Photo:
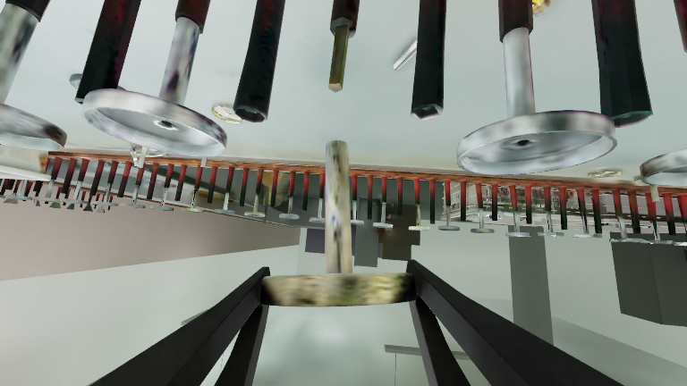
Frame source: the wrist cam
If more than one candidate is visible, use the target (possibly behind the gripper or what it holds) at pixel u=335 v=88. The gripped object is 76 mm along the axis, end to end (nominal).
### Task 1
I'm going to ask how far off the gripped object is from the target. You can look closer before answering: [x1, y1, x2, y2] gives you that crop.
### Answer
[250, 70, 410, 230]
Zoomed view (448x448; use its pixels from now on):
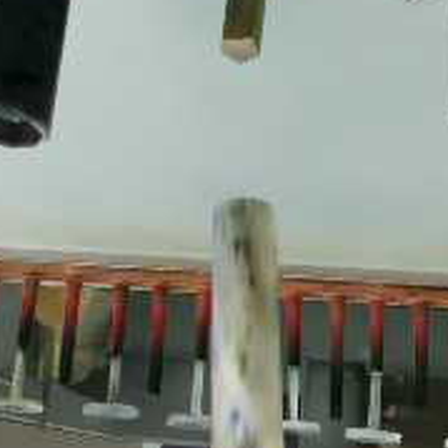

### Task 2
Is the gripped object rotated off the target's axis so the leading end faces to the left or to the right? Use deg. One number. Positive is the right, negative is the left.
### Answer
-5

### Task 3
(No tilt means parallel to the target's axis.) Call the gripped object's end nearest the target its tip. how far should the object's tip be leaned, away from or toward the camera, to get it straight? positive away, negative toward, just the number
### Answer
-10°

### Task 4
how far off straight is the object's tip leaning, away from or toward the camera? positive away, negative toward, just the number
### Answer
+10°

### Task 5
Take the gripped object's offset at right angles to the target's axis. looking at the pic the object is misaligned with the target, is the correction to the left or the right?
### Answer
to the left

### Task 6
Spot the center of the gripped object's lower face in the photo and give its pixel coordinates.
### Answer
x=244, y=215

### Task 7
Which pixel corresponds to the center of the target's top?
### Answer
x=240, y=52

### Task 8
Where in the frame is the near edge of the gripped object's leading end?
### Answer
x=245, y=197

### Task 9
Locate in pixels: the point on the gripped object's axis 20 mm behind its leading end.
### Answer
x=245, y=309

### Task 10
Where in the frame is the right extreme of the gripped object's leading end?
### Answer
x=275, y=215

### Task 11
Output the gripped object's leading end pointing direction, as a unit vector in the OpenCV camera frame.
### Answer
[-0.02, -0.94, 0.35]

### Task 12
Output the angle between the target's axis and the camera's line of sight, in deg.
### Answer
55

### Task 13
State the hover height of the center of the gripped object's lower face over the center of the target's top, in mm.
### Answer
35.0

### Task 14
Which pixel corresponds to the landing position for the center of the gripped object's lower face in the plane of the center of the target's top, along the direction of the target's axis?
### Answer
x=257, y=54

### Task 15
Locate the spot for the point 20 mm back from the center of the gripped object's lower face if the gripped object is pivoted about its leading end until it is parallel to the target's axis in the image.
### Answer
x=235, y=314
